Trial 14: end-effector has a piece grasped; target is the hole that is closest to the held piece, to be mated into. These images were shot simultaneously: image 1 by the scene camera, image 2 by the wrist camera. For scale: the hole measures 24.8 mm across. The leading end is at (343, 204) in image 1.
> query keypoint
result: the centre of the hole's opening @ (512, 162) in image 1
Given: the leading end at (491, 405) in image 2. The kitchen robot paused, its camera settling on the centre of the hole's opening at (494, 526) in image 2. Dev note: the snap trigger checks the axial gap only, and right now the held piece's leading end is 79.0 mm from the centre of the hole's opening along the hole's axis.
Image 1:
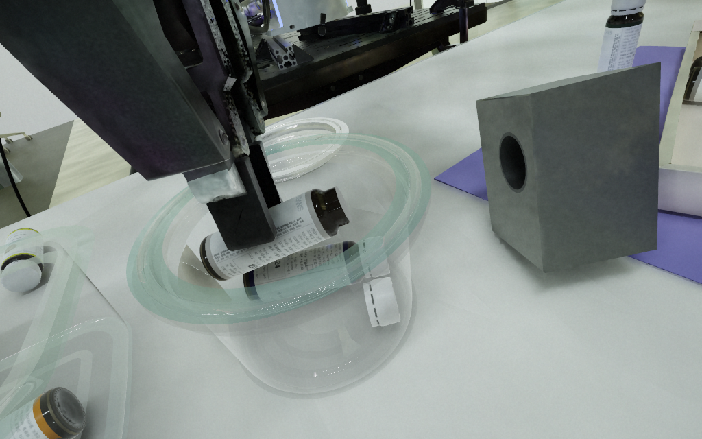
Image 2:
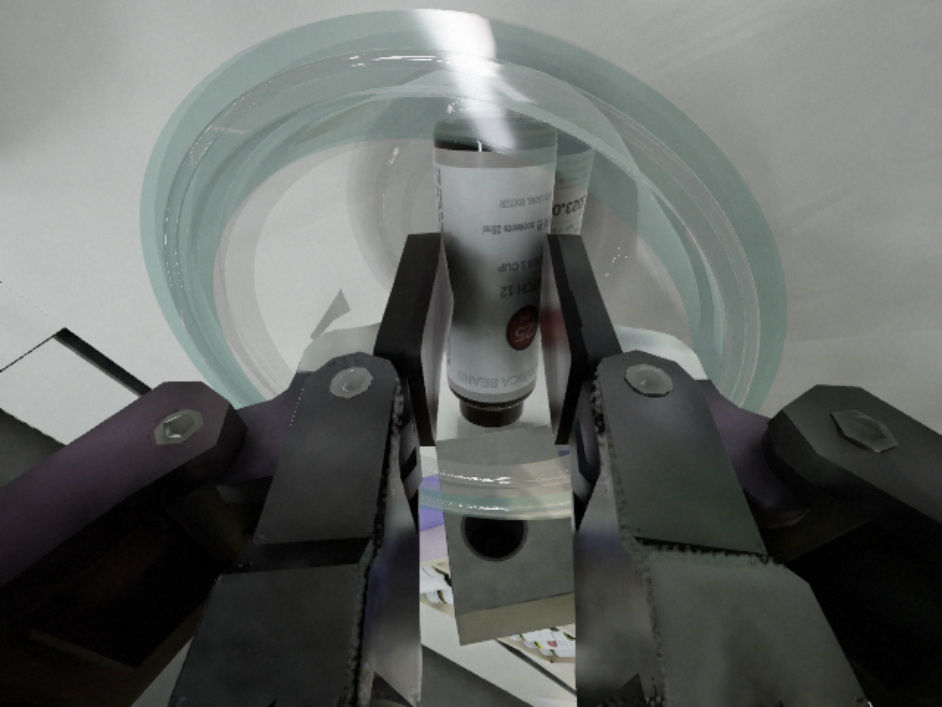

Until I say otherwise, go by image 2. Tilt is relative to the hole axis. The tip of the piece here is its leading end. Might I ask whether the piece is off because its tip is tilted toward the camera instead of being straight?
Yes

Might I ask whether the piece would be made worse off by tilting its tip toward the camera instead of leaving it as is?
Yes

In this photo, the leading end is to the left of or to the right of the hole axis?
Left

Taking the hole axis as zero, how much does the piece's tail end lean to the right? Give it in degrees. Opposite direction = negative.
-0.5
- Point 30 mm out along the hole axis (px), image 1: (446, 178)
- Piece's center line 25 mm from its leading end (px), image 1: (295, 224)
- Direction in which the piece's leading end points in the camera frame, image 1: [0.91, -0.38, -0.15]
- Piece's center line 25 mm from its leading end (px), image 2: (492, 327)
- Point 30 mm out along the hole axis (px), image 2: (495, 490)
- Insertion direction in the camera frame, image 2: [0.02, 0.72, 0.69]
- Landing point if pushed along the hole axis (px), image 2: (488, 526)
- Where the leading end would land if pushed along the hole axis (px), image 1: (514, 164)

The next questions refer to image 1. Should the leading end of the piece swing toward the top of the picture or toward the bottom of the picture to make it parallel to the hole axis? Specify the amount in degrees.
9.9° down

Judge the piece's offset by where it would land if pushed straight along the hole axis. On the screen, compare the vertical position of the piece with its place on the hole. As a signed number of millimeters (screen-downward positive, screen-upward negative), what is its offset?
+0.8 mm

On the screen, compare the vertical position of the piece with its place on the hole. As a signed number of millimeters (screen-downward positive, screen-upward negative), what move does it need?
-0.8 mm
